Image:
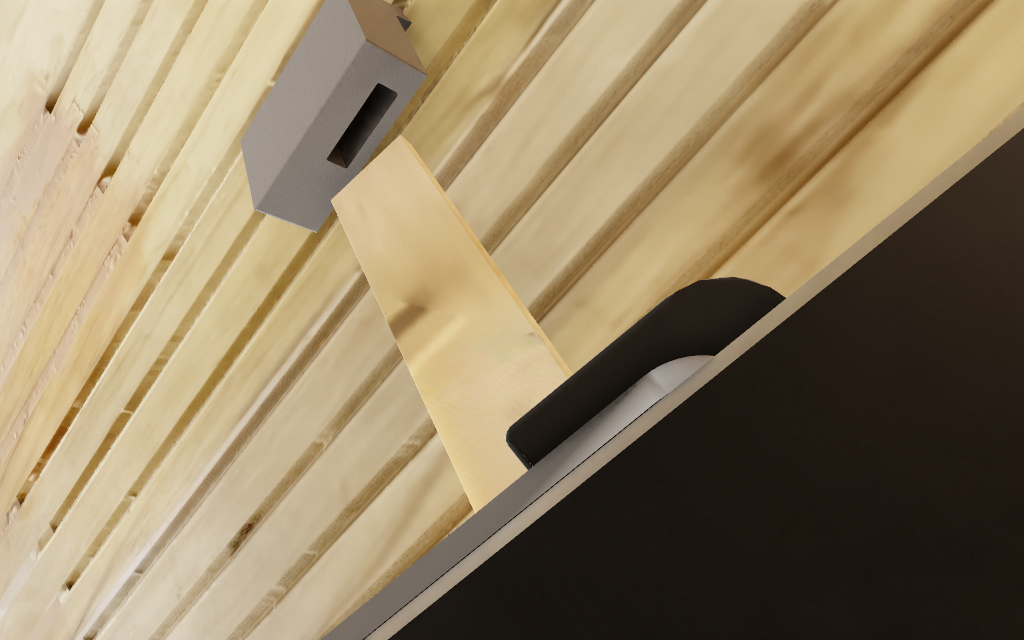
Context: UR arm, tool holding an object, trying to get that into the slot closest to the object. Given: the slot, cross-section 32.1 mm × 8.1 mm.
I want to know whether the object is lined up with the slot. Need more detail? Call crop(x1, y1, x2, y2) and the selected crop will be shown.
crop(70, 0, 590, 520)
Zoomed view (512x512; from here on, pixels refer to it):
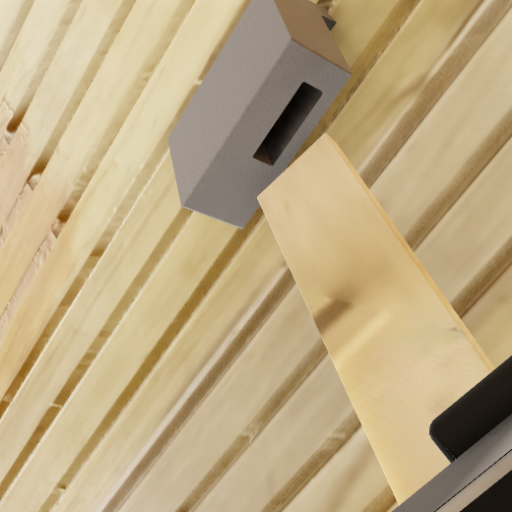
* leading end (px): (296, 170)
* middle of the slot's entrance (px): (287, 125)
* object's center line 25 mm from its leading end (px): (318, 208)
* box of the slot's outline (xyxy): [251, 81, 323, 166]
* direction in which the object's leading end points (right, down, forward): [-0.38, -0.58, 0.72]
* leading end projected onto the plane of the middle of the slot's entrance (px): (280, 129)
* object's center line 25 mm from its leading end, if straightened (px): (315, 219)

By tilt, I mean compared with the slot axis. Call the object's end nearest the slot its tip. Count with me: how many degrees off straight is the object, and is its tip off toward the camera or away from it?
7.3 degrees, away from the camera.

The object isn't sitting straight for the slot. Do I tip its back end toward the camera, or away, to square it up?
Away

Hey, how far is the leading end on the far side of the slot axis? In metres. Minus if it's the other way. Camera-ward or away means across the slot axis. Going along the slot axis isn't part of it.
0.0005

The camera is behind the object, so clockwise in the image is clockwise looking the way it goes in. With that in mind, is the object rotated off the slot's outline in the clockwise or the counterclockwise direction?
It's rotated off in the clockwise direction.

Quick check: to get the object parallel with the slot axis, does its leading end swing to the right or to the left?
right

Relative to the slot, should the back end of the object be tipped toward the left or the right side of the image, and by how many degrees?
Toward the left side, 4.6 degrees
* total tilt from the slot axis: 8.7 degrees
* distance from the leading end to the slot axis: 0.0026 m
